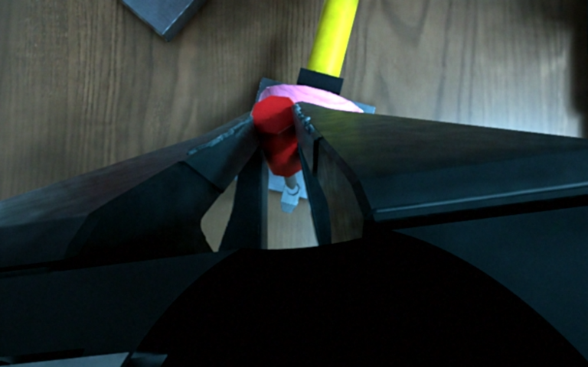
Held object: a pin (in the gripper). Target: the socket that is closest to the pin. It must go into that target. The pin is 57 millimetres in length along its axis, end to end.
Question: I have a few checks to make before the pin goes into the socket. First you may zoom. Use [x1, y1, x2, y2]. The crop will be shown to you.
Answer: [240, 130, 340, 230]
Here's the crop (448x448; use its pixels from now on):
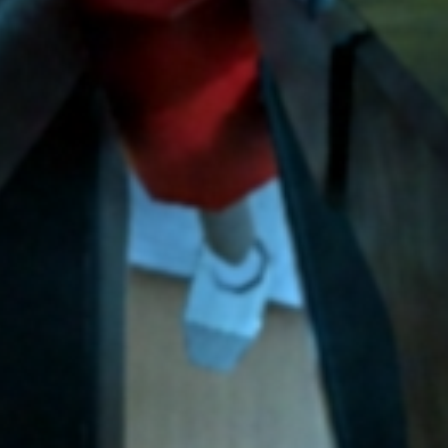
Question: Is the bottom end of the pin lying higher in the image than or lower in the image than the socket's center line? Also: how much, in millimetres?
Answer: 0.5 mm lower
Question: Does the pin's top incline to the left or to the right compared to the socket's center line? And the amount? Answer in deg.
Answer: 5° left
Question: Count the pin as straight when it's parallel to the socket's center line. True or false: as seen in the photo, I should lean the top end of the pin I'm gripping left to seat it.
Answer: False
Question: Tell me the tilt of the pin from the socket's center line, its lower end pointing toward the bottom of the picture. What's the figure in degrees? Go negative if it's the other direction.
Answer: 22
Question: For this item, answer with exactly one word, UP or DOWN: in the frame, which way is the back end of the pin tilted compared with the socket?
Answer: UP
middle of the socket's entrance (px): x=236, y=260
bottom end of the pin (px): x=236, y=257
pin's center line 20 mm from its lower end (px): x=215, y=175
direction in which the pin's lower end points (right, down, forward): [0.09, 0.41, 0.91]
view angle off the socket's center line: 1°
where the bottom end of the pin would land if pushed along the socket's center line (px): x=238, y=264
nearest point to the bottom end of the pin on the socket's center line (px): x=233, y=253
